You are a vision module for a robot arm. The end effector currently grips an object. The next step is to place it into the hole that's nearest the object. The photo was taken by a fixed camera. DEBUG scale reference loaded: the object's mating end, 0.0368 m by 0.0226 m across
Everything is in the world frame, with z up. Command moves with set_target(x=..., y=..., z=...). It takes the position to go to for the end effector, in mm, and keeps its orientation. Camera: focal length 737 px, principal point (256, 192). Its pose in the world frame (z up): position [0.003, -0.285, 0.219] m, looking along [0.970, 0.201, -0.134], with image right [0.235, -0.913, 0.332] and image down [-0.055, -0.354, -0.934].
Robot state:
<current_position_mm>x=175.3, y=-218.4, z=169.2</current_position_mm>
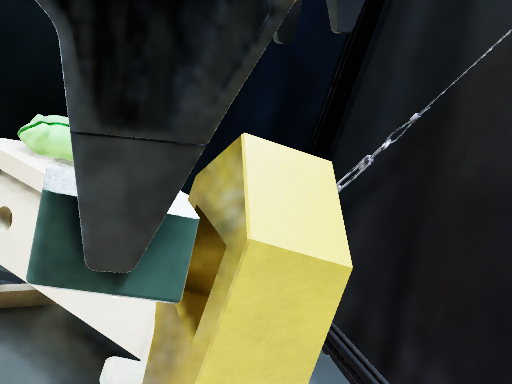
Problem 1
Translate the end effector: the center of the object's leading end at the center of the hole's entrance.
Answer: set_target(x=176.5, y=-223.4, z=163.8)
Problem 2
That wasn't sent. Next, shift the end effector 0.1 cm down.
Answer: set_target(x=175.3, y=-218.4, z=168.2)
